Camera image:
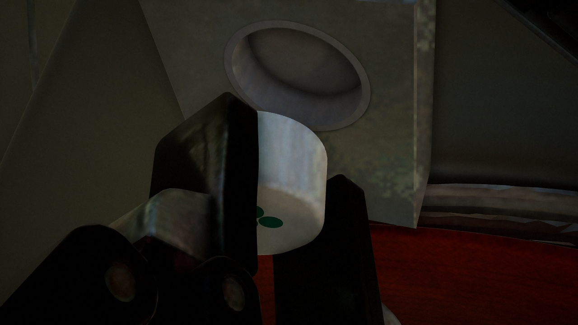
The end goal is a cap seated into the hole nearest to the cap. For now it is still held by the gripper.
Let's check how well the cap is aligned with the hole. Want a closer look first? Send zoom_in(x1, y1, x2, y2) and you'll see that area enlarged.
zoom_in(150, 0, 440, 290)
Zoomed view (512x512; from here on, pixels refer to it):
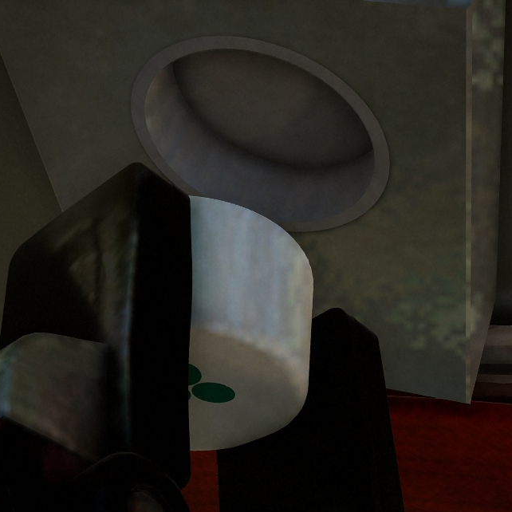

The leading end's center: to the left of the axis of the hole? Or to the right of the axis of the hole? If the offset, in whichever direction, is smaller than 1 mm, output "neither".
left

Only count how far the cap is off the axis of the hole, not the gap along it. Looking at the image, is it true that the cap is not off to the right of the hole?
Yes
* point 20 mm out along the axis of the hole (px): (207, 259)
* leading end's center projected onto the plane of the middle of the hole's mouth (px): (241, 150)

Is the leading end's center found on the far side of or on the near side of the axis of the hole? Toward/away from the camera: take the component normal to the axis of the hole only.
far side

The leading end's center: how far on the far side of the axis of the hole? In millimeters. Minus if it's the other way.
2.9
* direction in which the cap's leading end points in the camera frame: [0.06, -0.81, 0.58]
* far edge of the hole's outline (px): (228, 208)
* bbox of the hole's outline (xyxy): [145, 48, 374, 222]
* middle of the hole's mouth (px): (257, 141)
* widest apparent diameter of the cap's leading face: 248 px
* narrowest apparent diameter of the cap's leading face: 146 px
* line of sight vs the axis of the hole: 49°
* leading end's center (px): (189, 269)
